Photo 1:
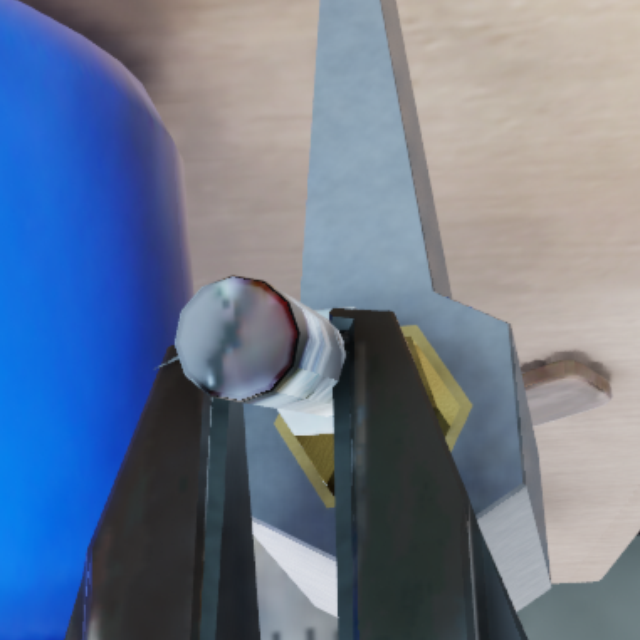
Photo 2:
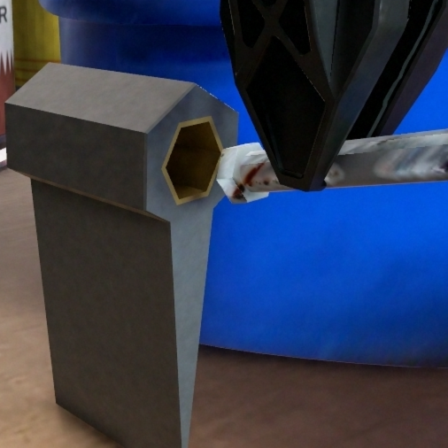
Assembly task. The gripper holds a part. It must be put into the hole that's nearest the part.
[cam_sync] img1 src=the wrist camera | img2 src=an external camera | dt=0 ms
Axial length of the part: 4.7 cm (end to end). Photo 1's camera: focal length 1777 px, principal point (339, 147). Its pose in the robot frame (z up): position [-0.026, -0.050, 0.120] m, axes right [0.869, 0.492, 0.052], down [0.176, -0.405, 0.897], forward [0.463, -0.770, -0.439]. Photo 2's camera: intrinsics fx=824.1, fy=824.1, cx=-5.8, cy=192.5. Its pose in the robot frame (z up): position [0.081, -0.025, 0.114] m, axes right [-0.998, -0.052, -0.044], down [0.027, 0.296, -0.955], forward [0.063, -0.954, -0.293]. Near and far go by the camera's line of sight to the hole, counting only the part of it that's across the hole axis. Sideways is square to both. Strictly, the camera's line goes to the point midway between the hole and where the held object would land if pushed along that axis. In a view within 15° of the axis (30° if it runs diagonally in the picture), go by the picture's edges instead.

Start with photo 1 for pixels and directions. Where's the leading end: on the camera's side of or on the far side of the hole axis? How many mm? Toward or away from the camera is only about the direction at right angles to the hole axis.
2 mm to the far side
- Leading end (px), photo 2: (236, 173)
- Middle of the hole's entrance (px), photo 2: (194, 160)
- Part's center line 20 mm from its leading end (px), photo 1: (297, 360)
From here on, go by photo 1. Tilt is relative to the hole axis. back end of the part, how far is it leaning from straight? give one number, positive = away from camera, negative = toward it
-15°
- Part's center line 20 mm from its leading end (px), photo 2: (330, 165)
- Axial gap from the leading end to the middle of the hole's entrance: 8 mm
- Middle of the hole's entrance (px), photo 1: (372, 414)
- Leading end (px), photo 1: (330, 372)
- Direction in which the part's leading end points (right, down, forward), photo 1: [0.11, 0.17, 0.98]
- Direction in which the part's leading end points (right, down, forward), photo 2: [-0.53, 0.05, 0.85]
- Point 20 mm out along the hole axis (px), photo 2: (283, 181)
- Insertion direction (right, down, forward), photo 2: [-0.58, -0.21, 0.78]
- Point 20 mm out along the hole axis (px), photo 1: (336, 340)
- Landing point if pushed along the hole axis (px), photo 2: (202, 165)
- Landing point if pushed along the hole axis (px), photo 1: (344, 401)
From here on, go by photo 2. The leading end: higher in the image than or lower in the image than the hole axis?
Lower
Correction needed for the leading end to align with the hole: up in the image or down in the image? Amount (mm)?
1 mm up
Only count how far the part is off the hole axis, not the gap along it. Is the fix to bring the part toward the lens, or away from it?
Toward the lens, 3 mm.
